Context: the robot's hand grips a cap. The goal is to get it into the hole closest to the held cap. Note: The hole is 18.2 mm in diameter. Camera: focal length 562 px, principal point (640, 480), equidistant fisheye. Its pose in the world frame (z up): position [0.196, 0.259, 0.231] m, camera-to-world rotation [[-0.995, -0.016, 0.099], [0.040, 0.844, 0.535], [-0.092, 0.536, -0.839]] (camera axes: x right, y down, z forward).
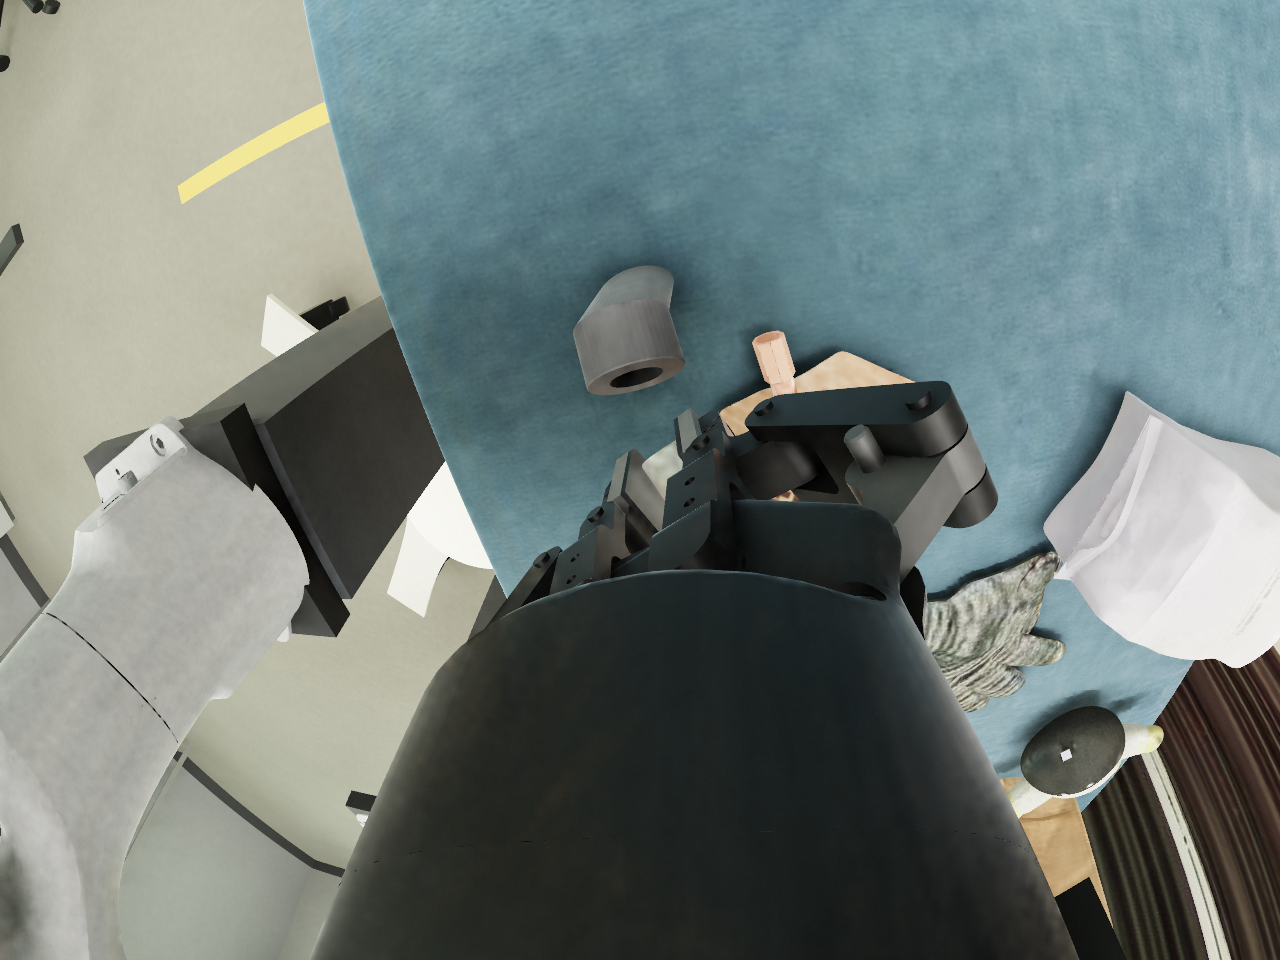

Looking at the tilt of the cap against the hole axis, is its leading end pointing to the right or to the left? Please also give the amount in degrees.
left, 19 deg
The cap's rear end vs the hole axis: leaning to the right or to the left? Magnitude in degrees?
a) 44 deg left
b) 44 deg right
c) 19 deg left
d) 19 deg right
d
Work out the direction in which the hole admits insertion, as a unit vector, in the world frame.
[0.28, -0.77, -0.57]
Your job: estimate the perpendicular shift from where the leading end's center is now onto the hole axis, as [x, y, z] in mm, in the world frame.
[2.0, 0.3, 0.5]
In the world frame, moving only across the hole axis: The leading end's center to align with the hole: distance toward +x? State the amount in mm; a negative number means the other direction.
2.0
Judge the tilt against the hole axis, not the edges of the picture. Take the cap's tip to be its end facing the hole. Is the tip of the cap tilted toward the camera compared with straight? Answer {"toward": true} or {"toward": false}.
{"toward": true}
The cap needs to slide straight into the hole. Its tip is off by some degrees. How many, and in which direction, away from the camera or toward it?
4 degrees, toward the camera.
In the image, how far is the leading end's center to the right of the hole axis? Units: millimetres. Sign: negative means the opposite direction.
2.0
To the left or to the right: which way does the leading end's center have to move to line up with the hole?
left
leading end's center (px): (663, 450)
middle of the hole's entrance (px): (636, 377)
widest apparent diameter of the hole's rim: 55 px
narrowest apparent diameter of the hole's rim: 15 px
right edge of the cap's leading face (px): (685, 435)
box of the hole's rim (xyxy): [609, 367, 663, 387]
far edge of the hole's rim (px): (638, 384)
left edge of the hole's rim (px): (609, 385)
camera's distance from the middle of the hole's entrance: 18.6 cm
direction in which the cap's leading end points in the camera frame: [-0.55, -0.83, 0.05]
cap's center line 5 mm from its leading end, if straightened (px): (667, 464)
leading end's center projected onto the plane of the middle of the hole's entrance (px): (642, 376)
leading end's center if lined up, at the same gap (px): (656, 451)
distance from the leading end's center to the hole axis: 2.0 mm
